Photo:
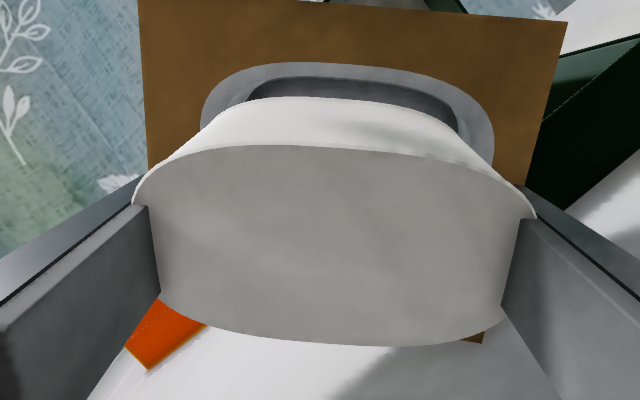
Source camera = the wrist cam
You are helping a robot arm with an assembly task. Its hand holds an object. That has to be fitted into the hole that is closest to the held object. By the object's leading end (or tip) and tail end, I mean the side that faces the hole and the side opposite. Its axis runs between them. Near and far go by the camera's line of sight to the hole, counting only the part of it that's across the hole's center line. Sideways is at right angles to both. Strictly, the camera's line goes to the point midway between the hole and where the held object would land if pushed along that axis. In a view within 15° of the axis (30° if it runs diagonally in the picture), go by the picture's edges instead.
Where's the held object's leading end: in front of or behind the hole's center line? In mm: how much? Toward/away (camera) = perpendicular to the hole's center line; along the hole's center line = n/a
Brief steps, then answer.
Leading end at [332, 172], hole at [339, 155]
Gap along the axis ≈ 17.0 mm
Pushed straight in, it lands at [339, 157]
Its miss has a component of 1.7 px away from the viewer
Scale that way ≈ 3.19 px/mm
Offset = 1.7 / 3.19 = 0.5 mm
=> Behind, 0.5 mm
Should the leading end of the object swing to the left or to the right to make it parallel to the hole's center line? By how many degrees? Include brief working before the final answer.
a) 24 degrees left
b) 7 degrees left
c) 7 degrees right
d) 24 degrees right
Leading end at [332, 172]
30 mm back along its center line: [332, 222]
If it were straight, that would be at [316, 214]
The difference has a component of 17.9 px to the right
At about 4.97 px/mm, that's 17.9 / 4.97 = 3.6 mm
Its tail end leans asin(3.6 / 30) = 7° that way, so its leading end points to the left
=> c
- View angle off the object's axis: 19 degrees
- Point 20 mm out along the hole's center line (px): [332, 174]
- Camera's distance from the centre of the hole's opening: 12.9 cm
